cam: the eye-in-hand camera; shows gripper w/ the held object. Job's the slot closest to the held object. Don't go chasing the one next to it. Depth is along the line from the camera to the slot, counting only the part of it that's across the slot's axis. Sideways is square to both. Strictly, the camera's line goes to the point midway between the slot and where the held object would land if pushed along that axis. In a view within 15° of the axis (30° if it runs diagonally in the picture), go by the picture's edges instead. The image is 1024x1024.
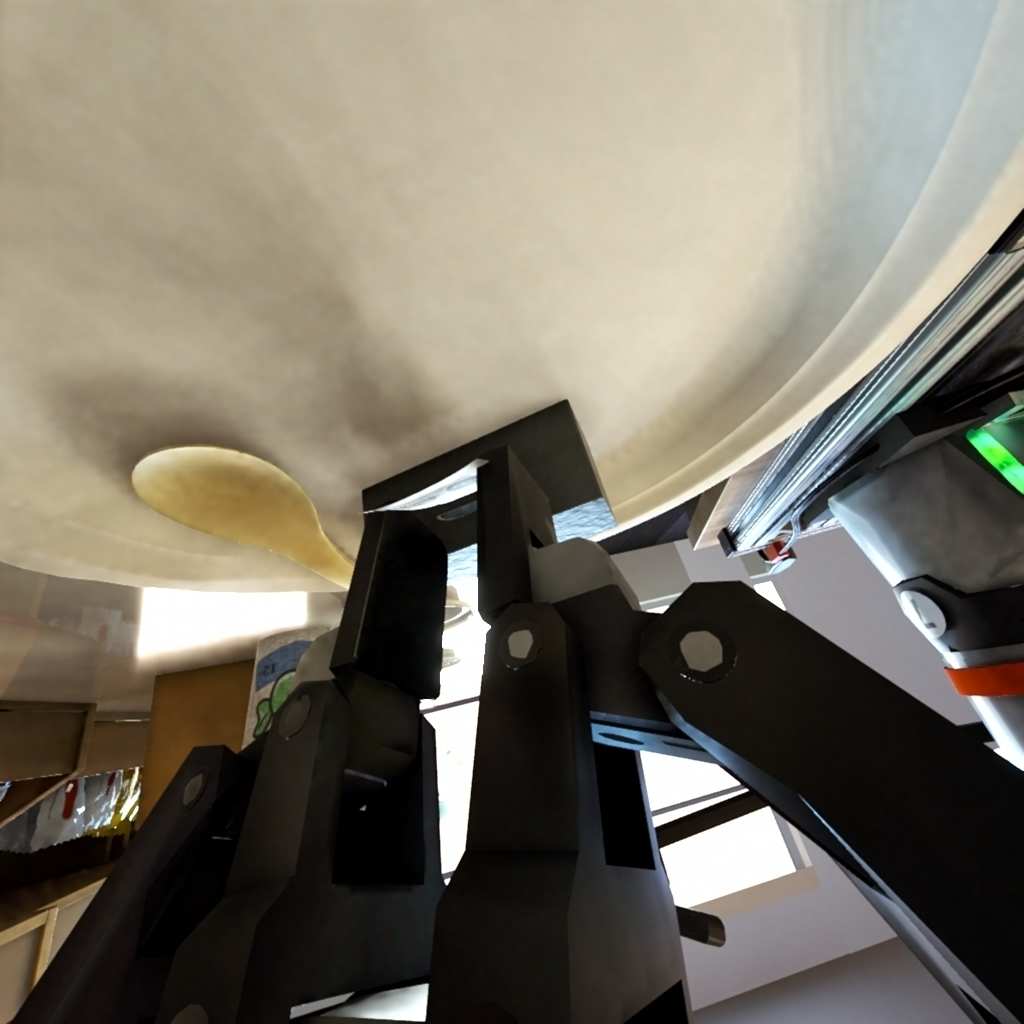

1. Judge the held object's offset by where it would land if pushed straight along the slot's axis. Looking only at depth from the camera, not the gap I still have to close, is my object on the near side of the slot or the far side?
It's on the near side.
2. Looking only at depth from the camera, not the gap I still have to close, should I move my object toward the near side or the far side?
Toward the far side.
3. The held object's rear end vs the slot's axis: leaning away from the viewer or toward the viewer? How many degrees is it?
21.0° toward
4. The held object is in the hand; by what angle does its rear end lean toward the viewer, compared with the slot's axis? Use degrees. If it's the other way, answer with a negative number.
21.0
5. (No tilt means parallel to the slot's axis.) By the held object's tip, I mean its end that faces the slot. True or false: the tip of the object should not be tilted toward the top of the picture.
True
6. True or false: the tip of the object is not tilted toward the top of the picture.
False
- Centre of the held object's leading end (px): (480, 487)
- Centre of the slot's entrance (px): (480, 503)
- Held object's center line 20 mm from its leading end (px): (452, 488)
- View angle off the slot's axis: 33.5°
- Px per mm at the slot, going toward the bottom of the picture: 3.4
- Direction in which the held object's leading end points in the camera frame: [0.24, -0.08, 0.97]
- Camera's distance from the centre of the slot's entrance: 12.0 cm
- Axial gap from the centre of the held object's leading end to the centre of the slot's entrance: 8.1 mm
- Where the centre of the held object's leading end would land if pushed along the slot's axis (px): (492, 497)
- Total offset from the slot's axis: 4.1 mm
